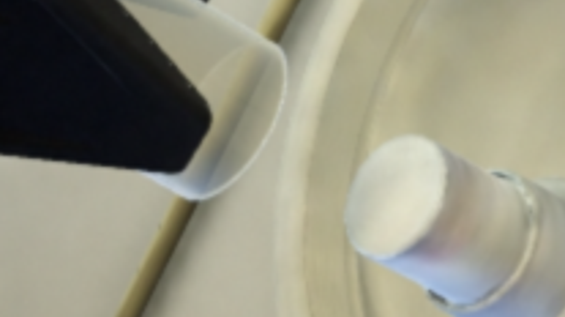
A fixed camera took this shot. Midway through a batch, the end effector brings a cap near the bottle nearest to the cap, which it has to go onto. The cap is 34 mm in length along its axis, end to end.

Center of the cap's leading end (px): (228, 119)
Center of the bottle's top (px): (392, 194)
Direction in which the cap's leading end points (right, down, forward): [0.71, 0.45, 0.55]
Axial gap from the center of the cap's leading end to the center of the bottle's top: 28.9 mm
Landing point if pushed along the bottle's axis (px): (379, 201)

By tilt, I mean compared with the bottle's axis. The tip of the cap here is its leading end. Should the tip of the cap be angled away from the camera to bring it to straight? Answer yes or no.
yes

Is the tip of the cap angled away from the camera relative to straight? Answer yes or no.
no
